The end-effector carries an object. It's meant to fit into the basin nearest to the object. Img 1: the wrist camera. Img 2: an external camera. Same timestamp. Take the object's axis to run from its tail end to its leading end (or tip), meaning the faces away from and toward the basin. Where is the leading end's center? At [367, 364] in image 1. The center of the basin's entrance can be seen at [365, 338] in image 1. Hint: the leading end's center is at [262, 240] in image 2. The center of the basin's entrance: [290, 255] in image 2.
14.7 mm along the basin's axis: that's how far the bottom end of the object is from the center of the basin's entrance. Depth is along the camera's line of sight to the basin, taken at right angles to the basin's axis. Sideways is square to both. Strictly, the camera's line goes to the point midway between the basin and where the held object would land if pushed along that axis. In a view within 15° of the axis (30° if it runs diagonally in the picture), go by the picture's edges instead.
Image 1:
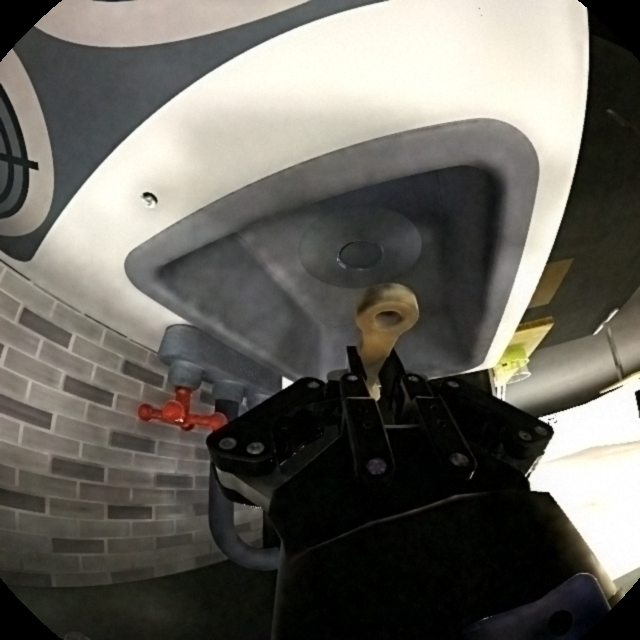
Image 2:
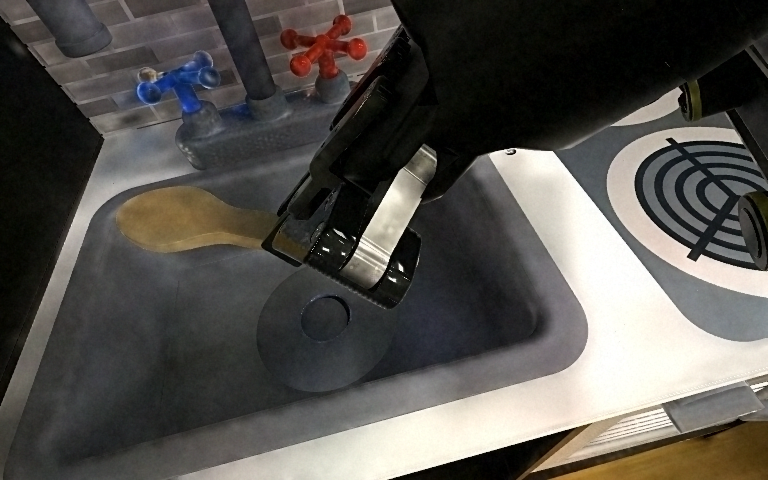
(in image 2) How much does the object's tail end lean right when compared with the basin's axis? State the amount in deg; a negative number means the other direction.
6
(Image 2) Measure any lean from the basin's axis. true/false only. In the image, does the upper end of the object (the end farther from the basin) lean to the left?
false
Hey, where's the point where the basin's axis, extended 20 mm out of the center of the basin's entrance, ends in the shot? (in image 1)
[367, 367]
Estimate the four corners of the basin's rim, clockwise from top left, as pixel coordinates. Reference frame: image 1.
[141, 275], [507, 156], [469, 367], [320, 389]
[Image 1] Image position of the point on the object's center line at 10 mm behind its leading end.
[368, 378]
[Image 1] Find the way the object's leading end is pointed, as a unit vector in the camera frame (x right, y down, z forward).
[0.02, -0.81, 0.58]
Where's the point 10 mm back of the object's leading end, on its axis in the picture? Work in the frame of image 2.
[257, 228]
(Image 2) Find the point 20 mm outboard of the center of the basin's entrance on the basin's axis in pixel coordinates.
[277, 232]
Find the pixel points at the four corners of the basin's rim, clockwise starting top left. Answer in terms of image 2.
[114, 205], [445, 123], [561, 333], [31, 476]
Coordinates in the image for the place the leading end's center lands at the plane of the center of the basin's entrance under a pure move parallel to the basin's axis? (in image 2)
[272, 257]
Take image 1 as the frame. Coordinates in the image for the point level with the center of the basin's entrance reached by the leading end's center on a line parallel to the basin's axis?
[366, 344]
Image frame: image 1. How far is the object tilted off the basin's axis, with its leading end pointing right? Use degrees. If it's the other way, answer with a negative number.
0
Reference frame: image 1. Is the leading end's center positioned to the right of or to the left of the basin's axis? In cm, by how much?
right, 0.03 cm
